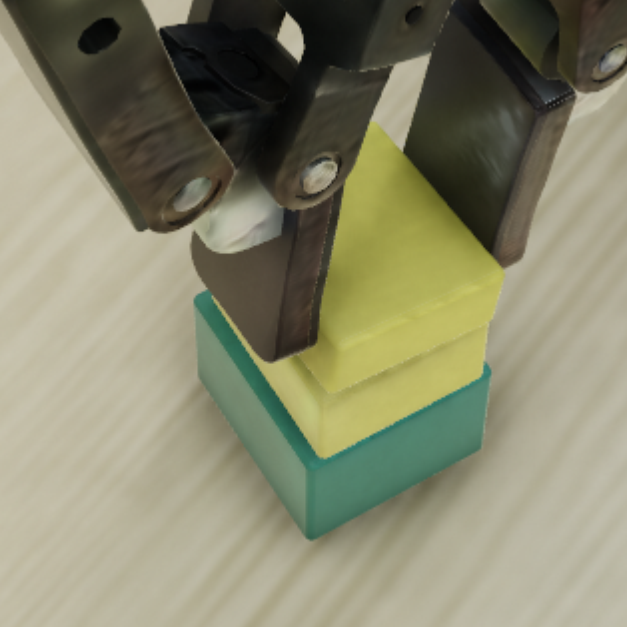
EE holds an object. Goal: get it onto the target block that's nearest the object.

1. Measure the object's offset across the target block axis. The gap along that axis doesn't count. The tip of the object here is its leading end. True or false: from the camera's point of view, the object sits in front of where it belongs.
True

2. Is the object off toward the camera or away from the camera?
toward the camera

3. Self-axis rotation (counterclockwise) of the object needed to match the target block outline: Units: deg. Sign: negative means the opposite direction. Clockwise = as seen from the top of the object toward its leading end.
-2

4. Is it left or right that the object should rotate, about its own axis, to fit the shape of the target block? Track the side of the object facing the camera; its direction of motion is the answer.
left

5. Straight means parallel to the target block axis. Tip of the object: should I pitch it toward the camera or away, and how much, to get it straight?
Away, 8°
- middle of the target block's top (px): [348, 276]
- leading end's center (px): [346, 278]
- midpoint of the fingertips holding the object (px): [353, 268]
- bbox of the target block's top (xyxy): [205, 154, 493, 407]
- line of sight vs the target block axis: 32 deg
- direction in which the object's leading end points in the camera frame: [-0.11, 0.65, 0.75]
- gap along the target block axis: 6.8 mm
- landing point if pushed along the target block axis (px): [346, 304]
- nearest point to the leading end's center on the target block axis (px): [349, 251]
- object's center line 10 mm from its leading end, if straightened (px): [348, 239]
